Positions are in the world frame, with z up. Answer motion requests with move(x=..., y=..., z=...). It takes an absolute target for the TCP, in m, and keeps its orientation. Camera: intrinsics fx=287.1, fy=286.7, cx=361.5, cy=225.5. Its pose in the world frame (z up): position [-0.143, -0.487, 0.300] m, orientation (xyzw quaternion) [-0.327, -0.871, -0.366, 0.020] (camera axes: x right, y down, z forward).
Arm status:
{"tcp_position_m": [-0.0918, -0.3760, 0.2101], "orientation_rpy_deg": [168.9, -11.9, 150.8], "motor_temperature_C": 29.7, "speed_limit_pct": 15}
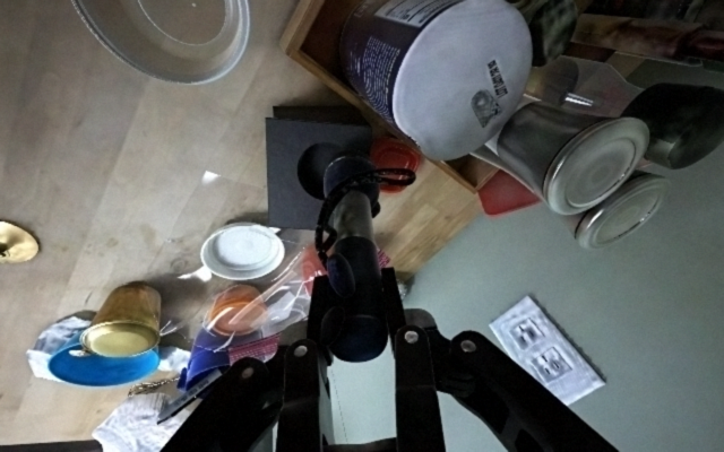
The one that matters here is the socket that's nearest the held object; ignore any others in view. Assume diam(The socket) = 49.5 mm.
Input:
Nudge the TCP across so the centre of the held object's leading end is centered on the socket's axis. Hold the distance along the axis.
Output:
move(x=-0.0747, y=-0.3875, z=0.2047)

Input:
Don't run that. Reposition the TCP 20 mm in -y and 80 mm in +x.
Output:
move(x=-0.0118, y=-0.3960, z=0.2101)
